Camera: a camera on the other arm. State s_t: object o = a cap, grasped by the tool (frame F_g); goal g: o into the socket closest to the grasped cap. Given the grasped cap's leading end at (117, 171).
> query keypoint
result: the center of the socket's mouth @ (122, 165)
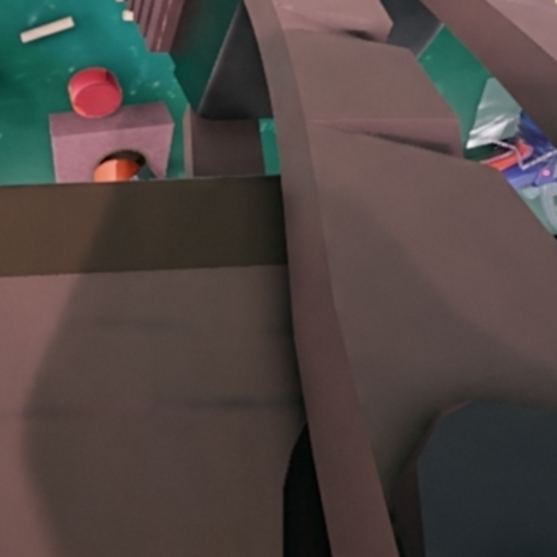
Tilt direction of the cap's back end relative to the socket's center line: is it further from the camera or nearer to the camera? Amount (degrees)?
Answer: 2 degrees further

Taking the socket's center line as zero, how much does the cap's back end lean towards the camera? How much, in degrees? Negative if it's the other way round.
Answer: -2

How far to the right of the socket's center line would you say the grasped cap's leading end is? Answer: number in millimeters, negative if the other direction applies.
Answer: -4.6

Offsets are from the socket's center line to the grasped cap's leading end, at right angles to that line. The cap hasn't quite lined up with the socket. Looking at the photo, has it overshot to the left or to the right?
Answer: It has overshot to the left.
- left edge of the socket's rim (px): (98, 170)
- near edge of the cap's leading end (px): (113, 159)
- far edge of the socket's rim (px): (125, 178)
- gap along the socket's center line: 2.9 mm
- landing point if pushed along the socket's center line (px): (116, 167)
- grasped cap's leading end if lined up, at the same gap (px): (123, 168)
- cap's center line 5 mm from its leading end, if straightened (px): (119, 178)
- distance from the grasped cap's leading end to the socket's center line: 4.9 mm
